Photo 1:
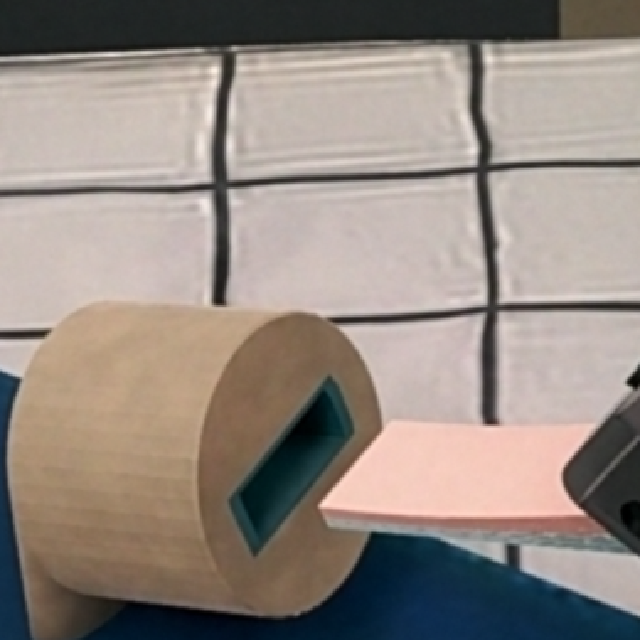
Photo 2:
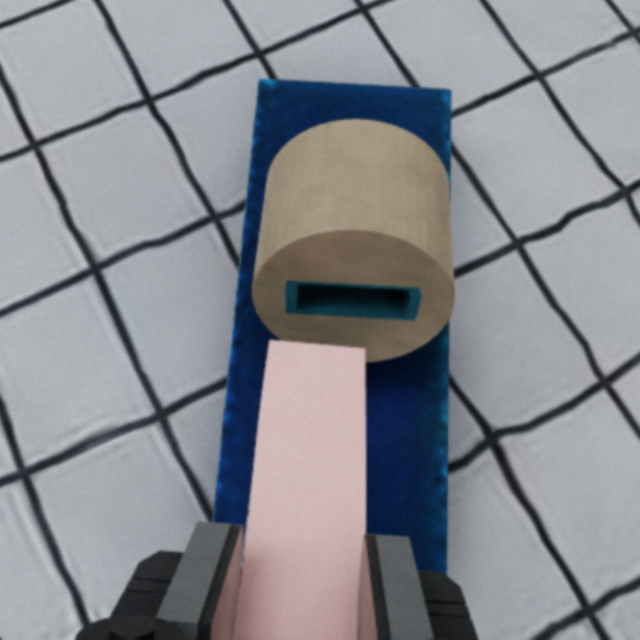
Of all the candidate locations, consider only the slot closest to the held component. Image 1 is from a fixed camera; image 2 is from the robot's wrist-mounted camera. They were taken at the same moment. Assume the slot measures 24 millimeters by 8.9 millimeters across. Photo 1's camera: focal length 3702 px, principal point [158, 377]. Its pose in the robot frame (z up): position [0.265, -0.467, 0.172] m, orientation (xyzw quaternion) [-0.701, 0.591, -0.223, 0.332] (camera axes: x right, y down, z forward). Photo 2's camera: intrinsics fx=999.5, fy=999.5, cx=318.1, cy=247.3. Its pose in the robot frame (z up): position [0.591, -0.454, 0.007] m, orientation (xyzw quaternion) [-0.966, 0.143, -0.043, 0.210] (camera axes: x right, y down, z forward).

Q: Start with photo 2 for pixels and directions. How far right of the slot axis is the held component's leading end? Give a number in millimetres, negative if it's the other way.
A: -7
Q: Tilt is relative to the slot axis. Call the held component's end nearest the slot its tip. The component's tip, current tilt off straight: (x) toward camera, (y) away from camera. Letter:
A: y
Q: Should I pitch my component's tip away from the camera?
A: No.
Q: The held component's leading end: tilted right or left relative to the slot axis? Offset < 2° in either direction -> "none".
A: none
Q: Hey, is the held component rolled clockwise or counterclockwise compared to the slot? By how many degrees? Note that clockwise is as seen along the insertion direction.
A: Clockwise, 1°
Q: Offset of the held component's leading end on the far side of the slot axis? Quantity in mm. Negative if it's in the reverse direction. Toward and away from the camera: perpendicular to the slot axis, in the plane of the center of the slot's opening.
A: -6
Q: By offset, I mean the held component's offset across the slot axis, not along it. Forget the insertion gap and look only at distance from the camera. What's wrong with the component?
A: Too close to the camera.
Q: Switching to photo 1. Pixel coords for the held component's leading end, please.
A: [359, 473]
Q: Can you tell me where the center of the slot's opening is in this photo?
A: [293, 464]
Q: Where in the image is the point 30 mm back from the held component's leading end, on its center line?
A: [538, 478]
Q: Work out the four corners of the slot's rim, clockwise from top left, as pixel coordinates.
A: [325, 386], [347, 435], [260, 543], [237, 494]
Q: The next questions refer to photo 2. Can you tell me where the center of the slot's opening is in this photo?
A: [352, 301]
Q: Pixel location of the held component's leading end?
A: [317, 349]
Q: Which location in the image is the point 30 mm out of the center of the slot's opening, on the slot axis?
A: [347, 418]
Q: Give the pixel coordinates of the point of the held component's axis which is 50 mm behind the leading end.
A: [299, 583]
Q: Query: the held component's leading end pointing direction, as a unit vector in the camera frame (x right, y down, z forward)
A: [0.05, -0.66, 0.75]
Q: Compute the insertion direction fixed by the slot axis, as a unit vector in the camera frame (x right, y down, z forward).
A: [0.06, -0.71, 0.70]
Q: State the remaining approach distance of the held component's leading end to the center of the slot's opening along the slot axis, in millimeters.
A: 18 mm
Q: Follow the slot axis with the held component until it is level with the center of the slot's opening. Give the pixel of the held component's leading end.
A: [322, 281]
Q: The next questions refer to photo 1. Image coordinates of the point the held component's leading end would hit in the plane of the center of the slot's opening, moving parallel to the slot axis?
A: [254, 463]
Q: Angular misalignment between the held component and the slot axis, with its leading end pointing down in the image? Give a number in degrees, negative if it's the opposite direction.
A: 3
